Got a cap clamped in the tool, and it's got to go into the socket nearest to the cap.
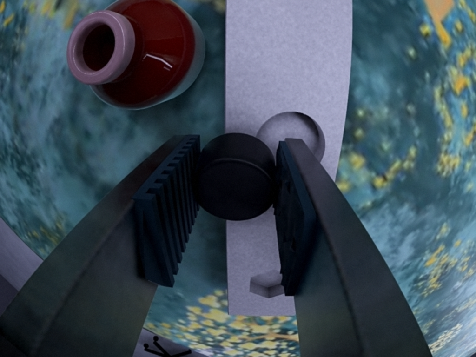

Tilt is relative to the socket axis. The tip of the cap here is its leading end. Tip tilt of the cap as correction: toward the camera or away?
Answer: As correction, the tip should be tilted 12° away from the camera.
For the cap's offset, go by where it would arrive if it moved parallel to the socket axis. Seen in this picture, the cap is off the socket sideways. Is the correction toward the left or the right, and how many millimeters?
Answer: Toward the right, 19.6 mm
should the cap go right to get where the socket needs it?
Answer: yes
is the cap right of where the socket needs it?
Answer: no
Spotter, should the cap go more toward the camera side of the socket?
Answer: Yes
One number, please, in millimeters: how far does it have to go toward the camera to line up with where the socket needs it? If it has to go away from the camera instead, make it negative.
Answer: +1.0 mm
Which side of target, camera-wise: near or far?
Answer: Far.
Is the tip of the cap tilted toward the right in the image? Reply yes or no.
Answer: yes
